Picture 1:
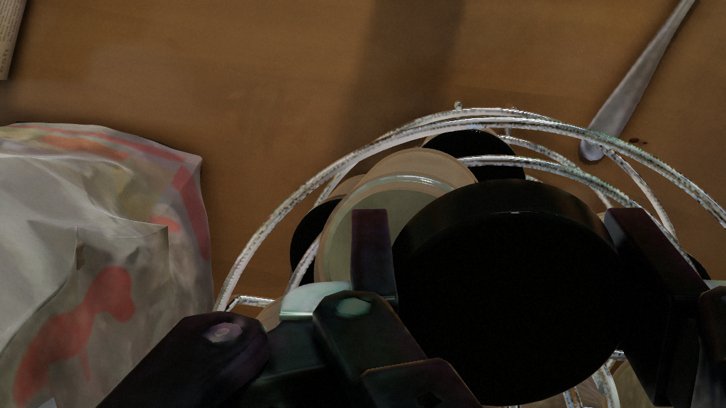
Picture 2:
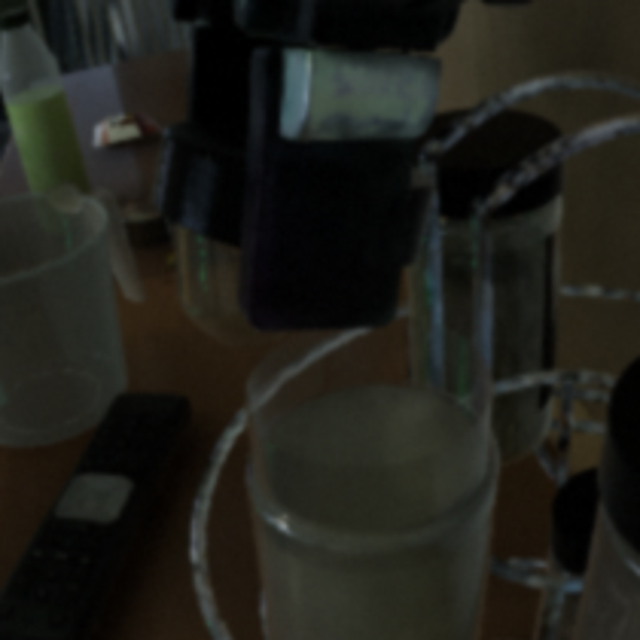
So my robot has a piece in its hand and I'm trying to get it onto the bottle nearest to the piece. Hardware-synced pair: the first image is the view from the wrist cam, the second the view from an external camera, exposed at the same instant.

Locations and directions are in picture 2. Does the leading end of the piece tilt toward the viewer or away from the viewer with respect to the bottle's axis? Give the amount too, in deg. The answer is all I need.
12° toward
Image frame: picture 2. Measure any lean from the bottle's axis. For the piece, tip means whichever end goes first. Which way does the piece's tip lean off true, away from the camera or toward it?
Toward
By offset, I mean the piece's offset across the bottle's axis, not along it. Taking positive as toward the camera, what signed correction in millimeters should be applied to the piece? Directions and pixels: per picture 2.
+18 mm
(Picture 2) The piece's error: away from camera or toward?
Away from the camera.
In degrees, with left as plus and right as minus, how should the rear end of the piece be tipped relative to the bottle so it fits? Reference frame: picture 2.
+19°
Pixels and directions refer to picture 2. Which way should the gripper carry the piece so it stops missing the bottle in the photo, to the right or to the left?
It should carry it to the right.
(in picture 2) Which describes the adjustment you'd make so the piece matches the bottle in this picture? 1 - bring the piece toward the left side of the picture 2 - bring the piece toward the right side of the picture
2
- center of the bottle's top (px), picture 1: (405, 263)
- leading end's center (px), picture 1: (499, 279)
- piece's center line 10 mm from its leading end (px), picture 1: (506, 310)
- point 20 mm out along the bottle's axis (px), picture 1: (399, 283)
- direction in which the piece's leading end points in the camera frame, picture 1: [0.00, -0.51, 0.86]
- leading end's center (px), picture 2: (286, 223)
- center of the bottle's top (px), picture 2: (371, 450)
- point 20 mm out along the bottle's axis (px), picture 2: (364, 350)
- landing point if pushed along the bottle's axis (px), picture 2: (308, 391)
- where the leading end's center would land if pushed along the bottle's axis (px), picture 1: (492, 245)
